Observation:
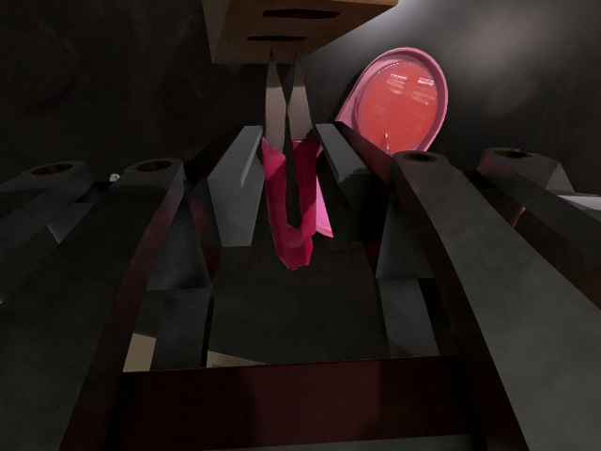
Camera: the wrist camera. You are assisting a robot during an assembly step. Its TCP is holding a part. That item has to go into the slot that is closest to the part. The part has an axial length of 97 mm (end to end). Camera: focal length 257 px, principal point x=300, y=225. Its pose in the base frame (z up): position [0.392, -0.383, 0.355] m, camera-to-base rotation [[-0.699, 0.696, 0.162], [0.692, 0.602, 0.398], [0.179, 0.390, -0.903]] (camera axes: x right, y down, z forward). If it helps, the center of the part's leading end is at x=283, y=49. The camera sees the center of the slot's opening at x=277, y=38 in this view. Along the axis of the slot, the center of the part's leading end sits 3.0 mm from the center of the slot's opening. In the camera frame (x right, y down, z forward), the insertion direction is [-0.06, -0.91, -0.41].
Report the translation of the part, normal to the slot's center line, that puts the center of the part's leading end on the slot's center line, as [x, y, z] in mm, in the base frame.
[1.5, -1.4, 2.1]

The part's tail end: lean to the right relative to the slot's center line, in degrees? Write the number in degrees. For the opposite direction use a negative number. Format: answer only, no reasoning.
0

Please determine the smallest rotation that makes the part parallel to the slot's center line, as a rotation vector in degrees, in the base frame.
[0, 0, 0]

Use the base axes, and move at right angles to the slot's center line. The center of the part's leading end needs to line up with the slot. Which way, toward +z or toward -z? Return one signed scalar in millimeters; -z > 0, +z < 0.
-2

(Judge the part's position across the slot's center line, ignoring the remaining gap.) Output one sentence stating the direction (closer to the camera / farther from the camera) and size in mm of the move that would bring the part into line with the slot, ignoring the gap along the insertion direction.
Move it 2 mm closer to the camera.

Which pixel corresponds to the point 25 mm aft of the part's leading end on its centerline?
x=287, y=120

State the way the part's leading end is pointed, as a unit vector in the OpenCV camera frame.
[-0.05, -0.92, -0.40]

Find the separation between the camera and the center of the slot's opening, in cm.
11.6 cm

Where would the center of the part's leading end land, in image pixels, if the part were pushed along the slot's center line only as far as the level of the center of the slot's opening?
x=282, y=39
